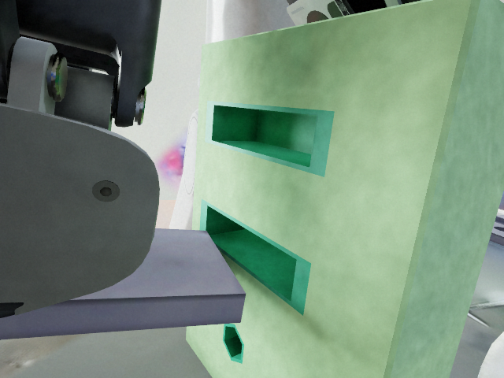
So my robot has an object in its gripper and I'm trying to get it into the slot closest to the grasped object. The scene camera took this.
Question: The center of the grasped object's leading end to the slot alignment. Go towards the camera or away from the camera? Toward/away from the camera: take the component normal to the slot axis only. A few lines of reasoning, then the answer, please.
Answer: Leading end at (220, 268), slot at (242, 245)
Gap along the axis ≈ 7.9 mm
Pushed straight in, it lands at (239, 263)
Its miss has a component of 6.5 px away from the camera
Scale that way ≈ 1.5 px/mm
Offset = 6.5 / 1.5 = 4.3 mm
=> towards

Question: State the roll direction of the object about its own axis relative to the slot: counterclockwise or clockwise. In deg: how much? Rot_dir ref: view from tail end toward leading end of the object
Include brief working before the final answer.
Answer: Across its leading end, its midline runs from (218, 280) to (222, 255)
Matched to the slot, that would run from (218, 280) to (222, 255)
So it's rolled about 0°
=> 0 degrees

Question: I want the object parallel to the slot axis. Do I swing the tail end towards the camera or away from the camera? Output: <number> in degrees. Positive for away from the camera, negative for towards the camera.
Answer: -11

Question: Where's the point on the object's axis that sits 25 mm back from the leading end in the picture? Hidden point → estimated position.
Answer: (145, 269)

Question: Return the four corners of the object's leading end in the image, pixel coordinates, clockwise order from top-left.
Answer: (206, 230), (246, 293), (240, 322), (203, 251)

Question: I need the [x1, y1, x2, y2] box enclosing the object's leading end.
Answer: [203, 230, 246, 322]

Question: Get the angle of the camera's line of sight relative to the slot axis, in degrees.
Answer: 57 degrees

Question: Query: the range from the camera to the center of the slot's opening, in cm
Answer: 11.7 cm

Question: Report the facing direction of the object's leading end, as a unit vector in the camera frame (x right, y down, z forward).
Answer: [0.92, 0.08, 0.38]

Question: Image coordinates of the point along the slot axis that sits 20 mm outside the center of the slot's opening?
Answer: (190, 256)

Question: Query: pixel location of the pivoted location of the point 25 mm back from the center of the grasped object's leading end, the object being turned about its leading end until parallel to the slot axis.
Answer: (148, 285)

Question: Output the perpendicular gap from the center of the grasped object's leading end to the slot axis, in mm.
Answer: 7.4 mm

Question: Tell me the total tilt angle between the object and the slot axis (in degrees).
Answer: 16 degrees
